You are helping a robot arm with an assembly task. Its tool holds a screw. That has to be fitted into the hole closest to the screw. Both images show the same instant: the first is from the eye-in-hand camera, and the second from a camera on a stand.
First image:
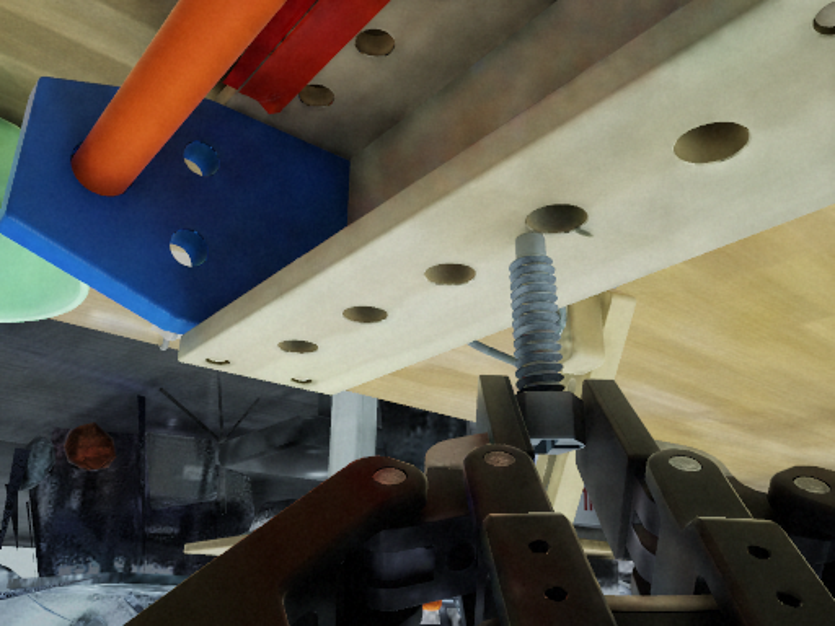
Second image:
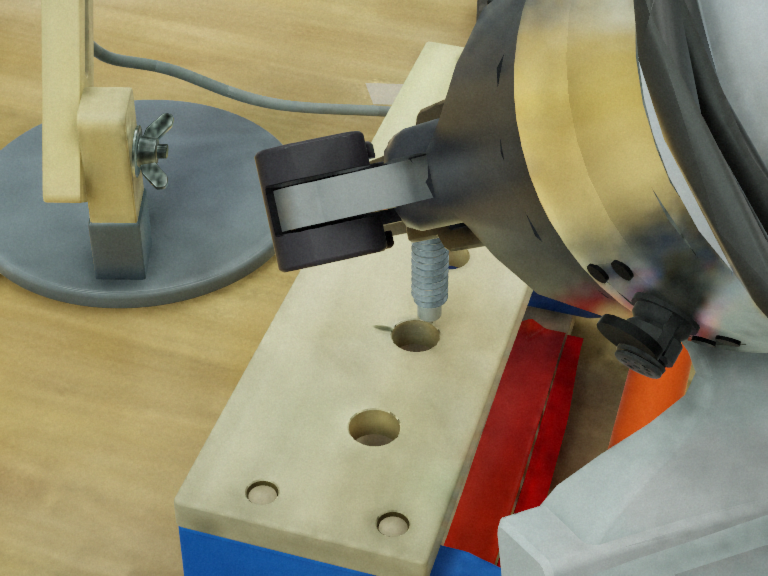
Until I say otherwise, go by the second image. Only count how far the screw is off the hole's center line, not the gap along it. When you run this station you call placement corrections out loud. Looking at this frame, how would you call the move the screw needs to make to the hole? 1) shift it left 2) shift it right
1
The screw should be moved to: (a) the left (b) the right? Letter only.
a
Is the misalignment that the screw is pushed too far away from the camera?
Yes
